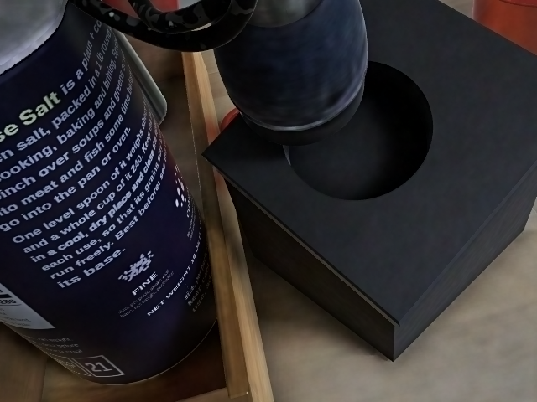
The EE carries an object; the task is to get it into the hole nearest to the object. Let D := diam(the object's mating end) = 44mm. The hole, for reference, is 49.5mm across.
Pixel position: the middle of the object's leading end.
(298, 87)

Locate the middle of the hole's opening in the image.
(354, 127)

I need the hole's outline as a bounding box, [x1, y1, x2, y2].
[281, 60, 432, 199]

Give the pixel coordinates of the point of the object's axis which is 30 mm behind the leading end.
(285, 28)

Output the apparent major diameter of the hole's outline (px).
152 px

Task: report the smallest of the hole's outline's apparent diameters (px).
139 px

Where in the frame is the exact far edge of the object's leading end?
(289, 34)

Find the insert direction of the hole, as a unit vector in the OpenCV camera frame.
[0.20, 0.25, 0.95]

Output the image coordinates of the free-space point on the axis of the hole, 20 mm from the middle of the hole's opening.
(352, 99)

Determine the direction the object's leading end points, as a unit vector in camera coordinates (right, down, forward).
[0.18, 0.30, 0.94]

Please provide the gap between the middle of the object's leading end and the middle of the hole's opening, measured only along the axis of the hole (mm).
7.4 mm

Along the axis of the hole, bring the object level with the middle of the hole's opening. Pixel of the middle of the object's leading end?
(301, 98)

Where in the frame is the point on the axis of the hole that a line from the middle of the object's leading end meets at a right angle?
(353, 118)

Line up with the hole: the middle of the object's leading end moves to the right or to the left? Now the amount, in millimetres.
Right, 15.3 mm

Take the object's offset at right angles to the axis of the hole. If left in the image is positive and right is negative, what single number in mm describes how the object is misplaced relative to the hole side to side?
+15.3 mm

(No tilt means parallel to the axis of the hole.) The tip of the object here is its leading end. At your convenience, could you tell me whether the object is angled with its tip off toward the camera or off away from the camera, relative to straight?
Toward

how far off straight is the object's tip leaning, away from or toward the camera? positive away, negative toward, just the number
-2°

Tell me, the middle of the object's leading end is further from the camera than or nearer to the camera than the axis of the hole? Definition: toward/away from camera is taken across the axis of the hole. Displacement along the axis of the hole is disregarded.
Further

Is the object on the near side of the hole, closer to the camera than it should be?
No
